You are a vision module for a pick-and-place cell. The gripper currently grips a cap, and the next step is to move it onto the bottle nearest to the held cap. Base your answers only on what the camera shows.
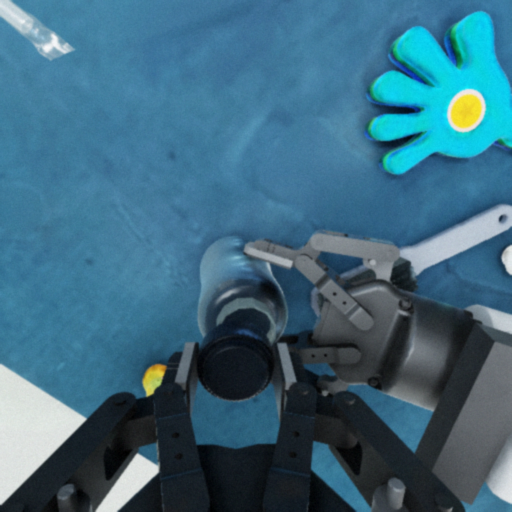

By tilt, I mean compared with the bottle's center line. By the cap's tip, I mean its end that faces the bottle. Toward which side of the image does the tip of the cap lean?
Right

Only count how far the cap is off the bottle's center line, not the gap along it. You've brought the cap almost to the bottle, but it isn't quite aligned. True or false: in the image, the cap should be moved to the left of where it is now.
False

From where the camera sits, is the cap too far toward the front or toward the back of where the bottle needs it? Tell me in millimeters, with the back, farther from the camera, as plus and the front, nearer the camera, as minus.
+6.0 mm

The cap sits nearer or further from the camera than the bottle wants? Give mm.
Further, 6.0 mm.

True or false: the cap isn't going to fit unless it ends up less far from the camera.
True
